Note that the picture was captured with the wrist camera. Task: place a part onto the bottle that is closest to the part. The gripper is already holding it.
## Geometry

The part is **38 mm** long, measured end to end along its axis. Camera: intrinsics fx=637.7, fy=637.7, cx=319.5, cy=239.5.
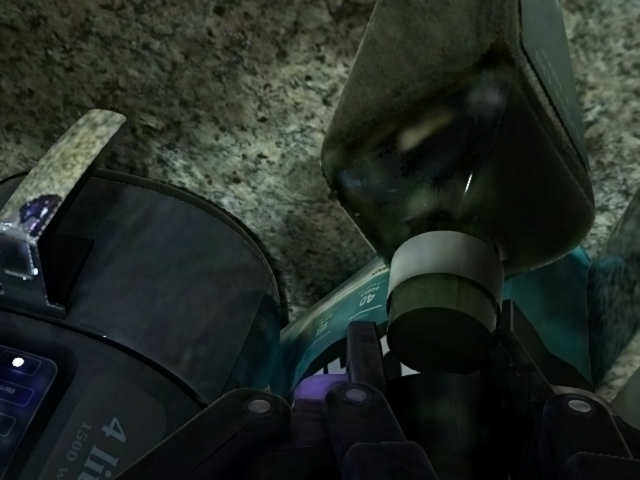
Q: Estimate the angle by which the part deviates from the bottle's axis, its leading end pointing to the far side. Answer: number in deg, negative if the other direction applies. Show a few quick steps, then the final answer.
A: If it were straight, the part would be seen about 55° from end-on
It's seen about 68° from end-on
Its tail end leans 68 - 55 = 13° to the far side, so its leading end points to the near side
=> -13
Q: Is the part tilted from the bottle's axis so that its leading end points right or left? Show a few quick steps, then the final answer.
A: Leading end at (434, 398)
10 mm back along its center line: (437, 440)
If it were straight, that would be at (431, 435)
The difference has a component of 6.5 px right
At about 4.46 px/mm, that's 6.5 / 4.46 = 1.5 mm
Its tail end leans asin(1.5 / 10) = 9° that way, so its leading end points left
=> left
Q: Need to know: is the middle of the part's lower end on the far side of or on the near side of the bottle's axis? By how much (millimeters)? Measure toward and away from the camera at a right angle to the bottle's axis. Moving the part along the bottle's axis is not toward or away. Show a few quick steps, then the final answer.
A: Leading end at (434, 398), bottle at (439, 343)
Gap along the axis ≈ 15.2 mm
Pushed straight on, it lands at (439, 349)
Its miss has a component of 5.6 px to the far side
Scale that way ≈ 2.53 px/mm
Offset = 5.6 / 2.53 = 2.2 mm
=> 2.2 mm to the far side
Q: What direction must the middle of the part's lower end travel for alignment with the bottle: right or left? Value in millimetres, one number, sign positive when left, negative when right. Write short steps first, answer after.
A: Leading end at (434, 398), bottle at (439, 343)
Gap along the axis ≈ 15.2 mm
Pushed straight on, it lands at (439, 349)
Its miss has a component of 0.6 px right
Scale that way ≈ 3.99 px/mm
Offset = 0.6 / 3.99 = 0.2 mm
=> +0.2
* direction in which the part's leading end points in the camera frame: [0.05, -0.81, 0.58]
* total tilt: 16°
